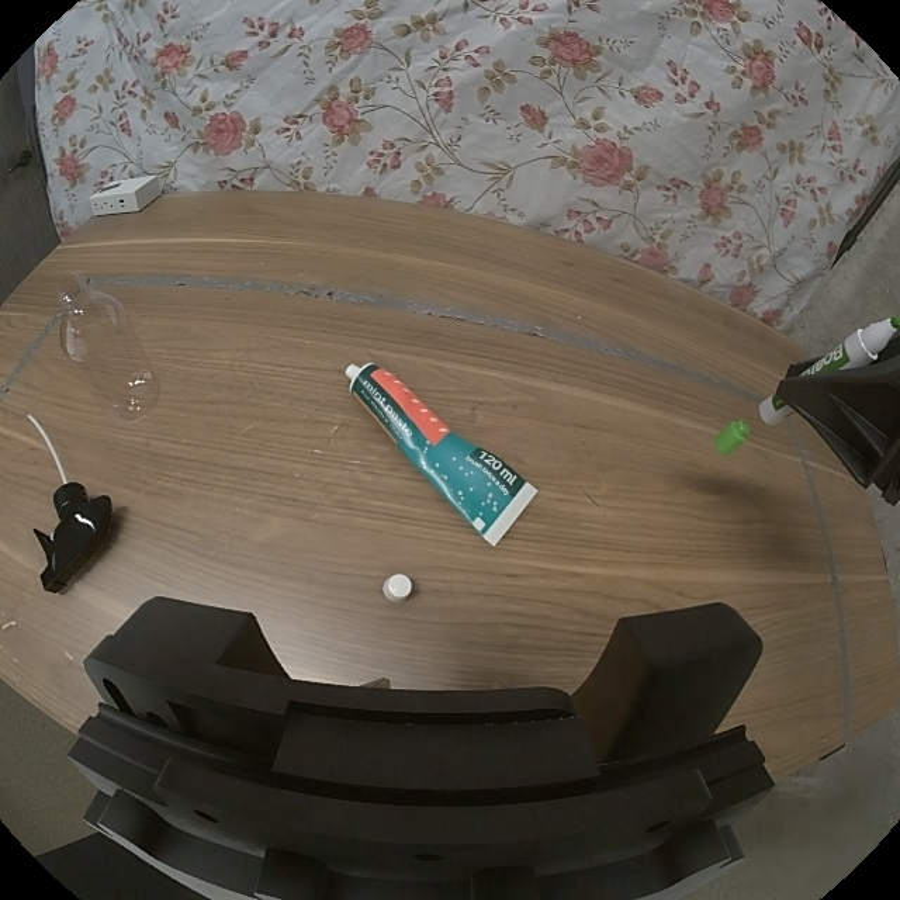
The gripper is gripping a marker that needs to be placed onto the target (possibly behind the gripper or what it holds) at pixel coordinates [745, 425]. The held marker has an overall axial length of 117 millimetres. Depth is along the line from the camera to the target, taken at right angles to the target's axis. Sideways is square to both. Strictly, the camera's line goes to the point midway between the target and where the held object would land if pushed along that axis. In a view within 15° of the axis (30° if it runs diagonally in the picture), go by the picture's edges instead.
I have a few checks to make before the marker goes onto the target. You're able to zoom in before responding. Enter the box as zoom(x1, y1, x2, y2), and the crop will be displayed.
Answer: zoom(670, 360, 820, 510)
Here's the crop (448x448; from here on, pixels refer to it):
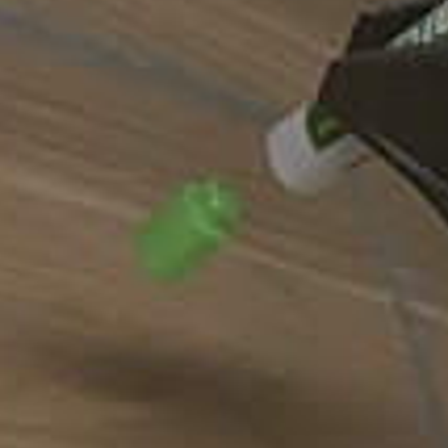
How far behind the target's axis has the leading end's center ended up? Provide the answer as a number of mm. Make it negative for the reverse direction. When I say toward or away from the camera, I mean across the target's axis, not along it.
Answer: -3.8
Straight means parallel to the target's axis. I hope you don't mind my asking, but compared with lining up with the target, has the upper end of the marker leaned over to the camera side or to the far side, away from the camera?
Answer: Camera side
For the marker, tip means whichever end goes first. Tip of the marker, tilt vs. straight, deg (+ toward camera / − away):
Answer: -14°
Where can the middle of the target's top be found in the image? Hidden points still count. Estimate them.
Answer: [225, 195]
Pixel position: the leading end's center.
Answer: [293, 160]
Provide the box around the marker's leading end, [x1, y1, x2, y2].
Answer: [266, 124, 318, 196]
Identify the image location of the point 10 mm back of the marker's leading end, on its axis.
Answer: [320, 142]
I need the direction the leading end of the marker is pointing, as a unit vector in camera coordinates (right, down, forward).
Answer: [-0.02, 0.32, 0.95]
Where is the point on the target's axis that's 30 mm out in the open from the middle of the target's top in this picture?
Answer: [307, 121]
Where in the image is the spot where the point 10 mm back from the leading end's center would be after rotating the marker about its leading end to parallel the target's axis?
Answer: [321, 134]
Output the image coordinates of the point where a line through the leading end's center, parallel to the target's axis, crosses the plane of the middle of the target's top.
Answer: [231, 215]
